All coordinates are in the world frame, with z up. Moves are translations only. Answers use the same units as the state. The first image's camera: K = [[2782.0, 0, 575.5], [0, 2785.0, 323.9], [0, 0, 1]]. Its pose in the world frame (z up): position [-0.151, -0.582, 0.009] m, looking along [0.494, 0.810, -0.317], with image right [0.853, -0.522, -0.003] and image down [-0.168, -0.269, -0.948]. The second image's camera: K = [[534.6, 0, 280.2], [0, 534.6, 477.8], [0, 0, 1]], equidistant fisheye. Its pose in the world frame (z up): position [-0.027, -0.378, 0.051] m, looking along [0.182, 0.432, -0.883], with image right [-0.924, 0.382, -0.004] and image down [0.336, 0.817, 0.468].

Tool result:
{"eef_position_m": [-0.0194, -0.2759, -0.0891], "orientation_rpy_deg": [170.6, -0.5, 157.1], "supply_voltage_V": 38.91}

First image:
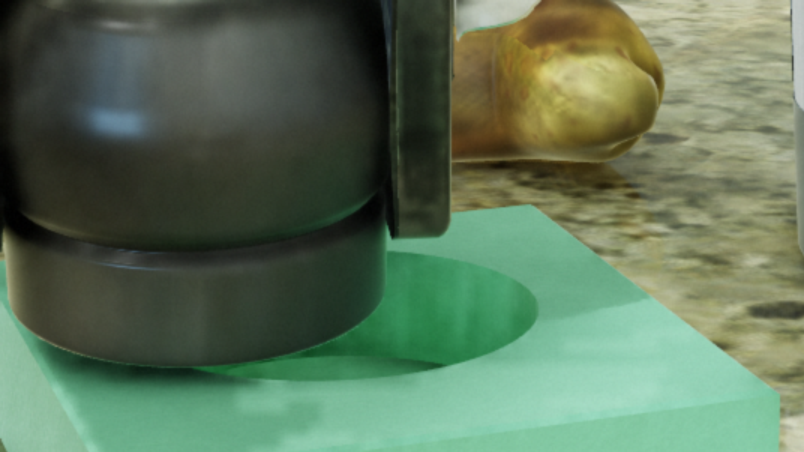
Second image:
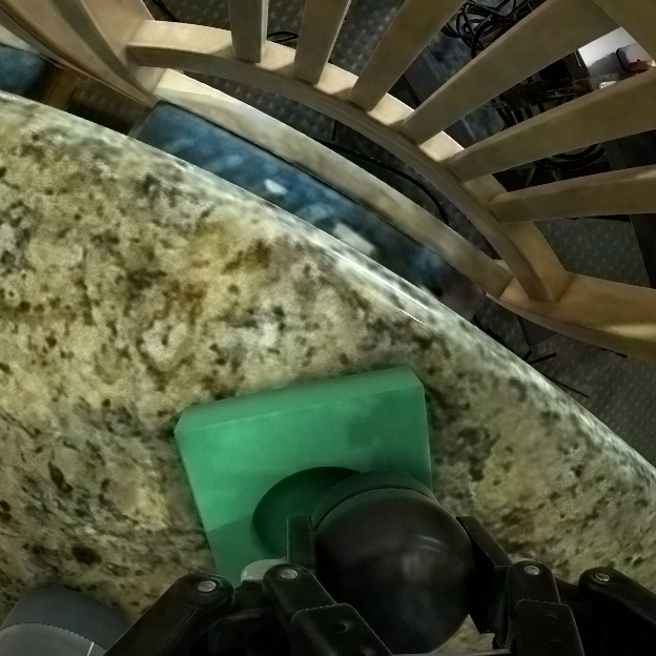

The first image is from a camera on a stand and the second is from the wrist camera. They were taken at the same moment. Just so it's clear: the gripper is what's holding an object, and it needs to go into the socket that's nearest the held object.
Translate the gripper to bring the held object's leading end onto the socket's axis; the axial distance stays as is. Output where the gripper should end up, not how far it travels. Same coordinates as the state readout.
[-0.0026, -0.2791, -0.0891]
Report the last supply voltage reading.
38.91 V
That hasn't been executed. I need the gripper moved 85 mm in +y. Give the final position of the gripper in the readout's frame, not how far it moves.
[-0.0194, -0.1909, -0.0891]
